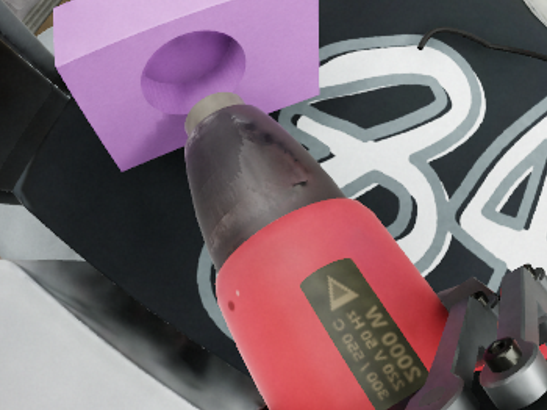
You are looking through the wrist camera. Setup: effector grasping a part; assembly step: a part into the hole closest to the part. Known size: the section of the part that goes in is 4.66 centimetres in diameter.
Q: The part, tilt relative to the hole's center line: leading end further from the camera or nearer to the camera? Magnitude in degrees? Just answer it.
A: Further, 1°
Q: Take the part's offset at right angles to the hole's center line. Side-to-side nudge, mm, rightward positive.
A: -1.9 mm
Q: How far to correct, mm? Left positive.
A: 1.9 mm
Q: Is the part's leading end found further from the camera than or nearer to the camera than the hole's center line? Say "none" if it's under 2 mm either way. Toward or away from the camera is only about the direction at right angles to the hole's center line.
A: Further
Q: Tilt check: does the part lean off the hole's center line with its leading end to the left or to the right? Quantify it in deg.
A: Left, 5°
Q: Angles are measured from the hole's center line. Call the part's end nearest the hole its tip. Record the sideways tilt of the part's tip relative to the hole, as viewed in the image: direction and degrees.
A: Left, 5°
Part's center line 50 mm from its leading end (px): x=257, y=193
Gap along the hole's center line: 14.5 mm
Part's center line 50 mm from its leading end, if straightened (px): x=249, y=198
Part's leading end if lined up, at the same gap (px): x=202, y=95
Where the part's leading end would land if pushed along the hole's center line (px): x=206, y=96
